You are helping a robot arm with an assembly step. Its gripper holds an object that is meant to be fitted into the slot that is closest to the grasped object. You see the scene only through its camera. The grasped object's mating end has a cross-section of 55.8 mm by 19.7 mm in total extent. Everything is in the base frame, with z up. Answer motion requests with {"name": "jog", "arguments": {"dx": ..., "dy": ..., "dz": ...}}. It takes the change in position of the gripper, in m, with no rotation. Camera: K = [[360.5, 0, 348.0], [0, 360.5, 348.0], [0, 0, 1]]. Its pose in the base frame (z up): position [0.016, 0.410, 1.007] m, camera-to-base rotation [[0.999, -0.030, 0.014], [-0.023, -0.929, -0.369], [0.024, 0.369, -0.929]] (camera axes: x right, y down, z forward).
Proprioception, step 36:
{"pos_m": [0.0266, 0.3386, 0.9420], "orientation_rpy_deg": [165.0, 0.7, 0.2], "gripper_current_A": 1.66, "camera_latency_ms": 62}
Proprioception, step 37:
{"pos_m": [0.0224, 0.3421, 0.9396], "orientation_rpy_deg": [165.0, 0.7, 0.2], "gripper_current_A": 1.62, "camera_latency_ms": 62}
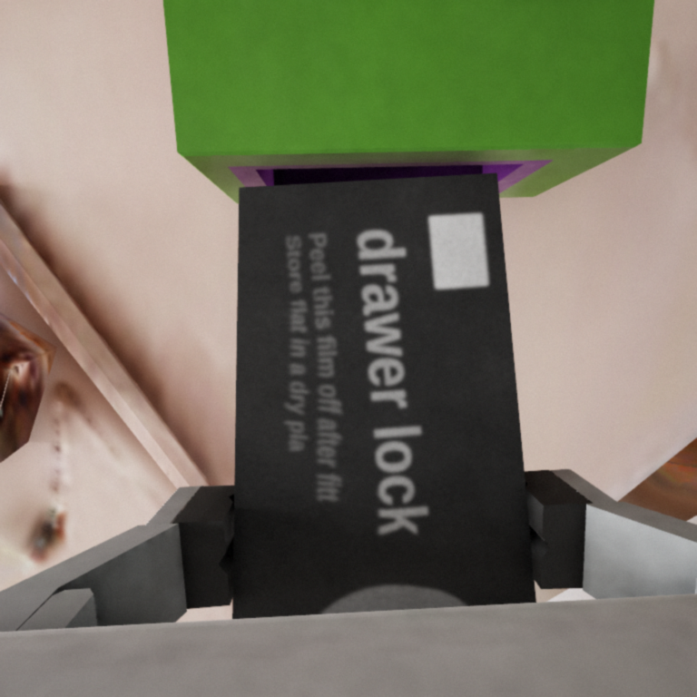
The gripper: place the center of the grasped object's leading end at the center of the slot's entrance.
{"name": "jog", "arguments": {"dx": 0.0055, "dy": 0.0035, "dz": -0.0103}}

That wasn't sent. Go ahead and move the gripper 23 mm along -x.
{"name": "jog", "arguments": {"dx": -0.0230, "dy": 0.0000, "dz": 0.0000}}
